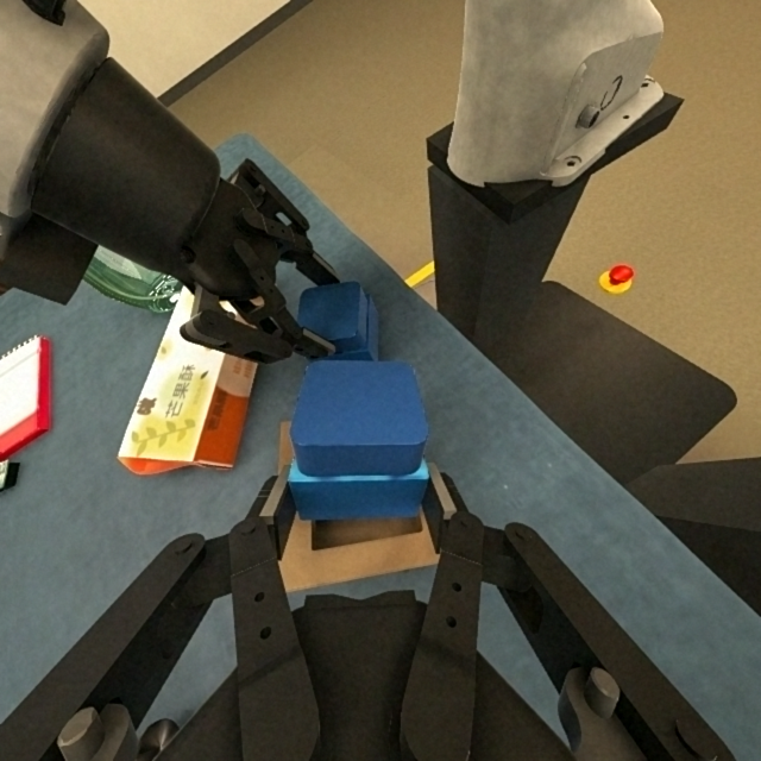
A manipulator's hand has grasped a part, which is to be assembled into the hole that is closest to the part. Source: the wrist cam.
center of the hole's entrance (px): (362, 482)
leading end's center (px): (360, 466)
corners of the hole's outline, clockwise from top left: (310, 441), (401, 429), (423, 531), (311, 551)
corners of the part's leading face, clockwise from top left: (315, 427), (404, 427), (418, 516), (298, 520)
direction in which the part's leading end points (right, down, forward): [-0.05, 0.78, 0.62]
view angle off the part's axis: 33.6°
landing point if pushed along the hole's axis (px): (360, 472)
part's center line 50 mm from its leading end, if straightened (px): (357, 433)

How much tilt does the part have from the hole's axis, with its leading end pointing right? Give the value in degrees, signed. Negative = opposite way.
-0.6

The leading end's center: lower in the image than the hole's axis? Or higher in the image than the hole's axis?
higher

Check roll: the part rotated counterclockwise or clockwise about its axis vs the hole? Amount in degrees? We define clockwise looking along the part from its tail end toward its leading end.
clockwise, 6.4°

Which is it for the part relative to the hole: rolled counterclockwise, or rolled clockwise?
clockwise

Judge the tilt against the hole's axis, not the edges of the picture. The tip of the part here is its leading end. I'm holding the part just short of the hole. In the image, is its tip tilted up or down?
Down
